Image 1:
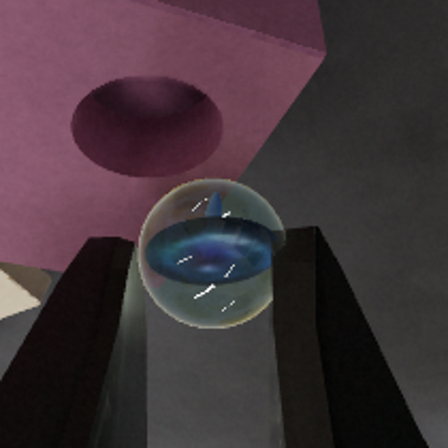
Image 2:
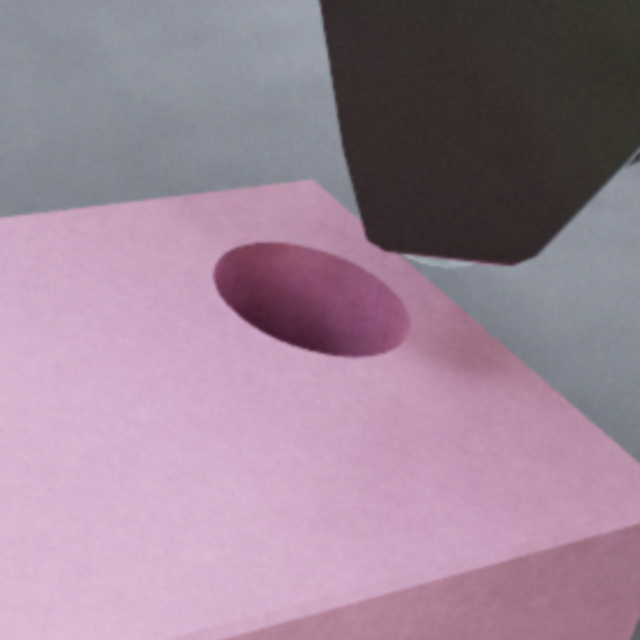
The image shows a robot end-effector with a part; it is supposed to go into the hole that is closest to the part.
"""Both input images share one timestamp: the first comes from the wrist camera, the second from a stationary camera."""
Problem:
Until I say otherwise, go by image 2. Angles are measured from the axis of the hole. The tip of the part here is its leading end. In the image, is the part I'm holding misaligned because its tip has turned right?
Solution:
No
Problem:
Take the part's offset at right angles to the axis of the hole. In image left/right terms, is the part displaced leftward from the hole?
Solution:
No
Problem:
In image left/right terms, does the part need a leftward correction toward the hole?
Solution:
Yes
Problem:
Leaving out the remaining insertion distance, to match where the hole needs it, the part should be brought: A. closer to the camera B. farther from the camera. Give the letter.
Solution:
A
